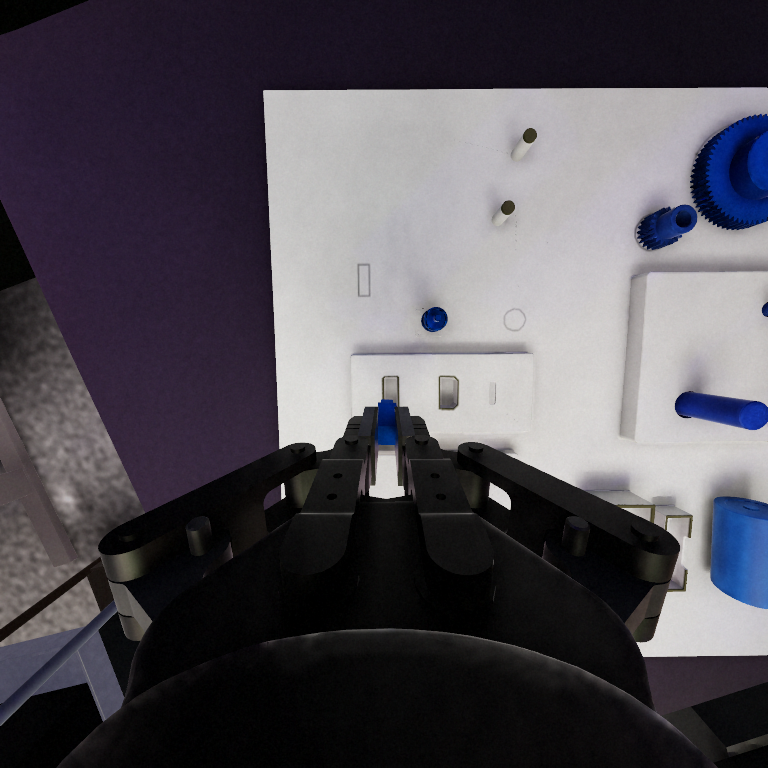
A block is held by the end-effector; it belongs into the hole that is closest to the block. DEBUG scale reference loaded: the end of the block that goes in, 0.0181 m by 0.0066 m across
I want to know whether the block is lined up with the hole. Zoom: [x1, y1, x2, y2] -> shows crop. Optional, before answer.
[340, 350, 450, 460]
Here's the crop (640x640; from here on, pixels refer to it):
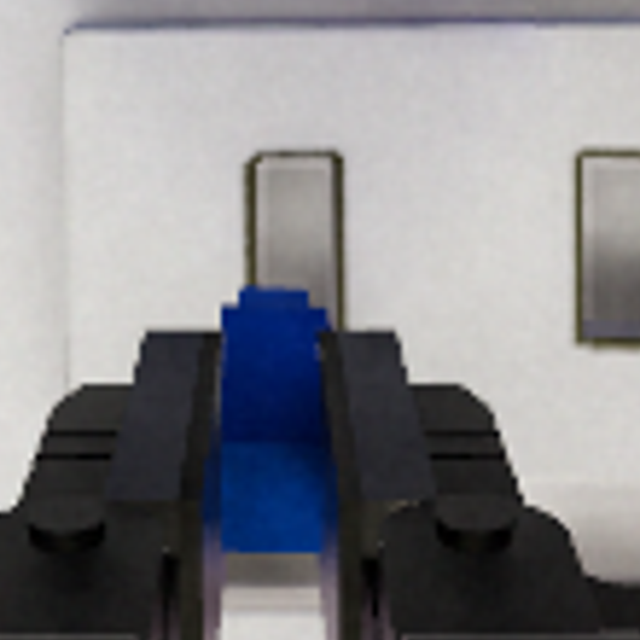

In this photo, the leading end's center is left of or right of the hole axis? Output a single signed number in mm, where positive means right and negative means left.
-2.9

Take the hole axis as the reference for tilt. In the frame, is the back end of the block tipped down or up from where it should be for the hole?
down

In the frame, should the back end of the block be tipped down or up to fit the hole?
up

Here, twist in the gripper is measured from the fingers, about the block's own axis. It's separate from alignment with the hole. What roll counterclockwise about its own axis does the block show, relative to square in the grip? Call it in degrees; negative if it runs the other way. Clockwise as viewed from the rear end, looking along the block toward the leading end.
0

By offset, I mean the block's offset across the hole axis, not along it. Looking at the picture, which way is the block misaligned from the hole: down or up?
Down

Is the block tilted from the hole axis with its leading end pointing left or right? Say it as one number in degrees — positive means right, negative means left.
0
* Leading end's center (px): (274, 376)
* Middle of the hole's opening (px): (296, 251)
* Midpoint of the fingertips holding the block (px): (271, 467)
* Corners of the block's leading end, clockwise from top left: (238, 286), (308, 285), (309, 463), (241, 464)
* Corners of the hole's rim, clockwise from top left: (255, 159), (334, 158), (336, 341), (258, 343)
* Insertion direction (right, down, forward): [-0.01, -0.10, 0.99]
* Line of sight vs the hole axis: 8°
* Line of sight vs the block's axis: 22°

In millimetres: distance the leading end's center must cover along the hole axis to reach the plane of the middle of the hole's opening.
Unclear when looking along the axis: about 16 to 37 mm. A side view would settle it.
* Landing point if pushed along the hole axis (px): (270, 321)
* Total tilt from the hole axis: 11°
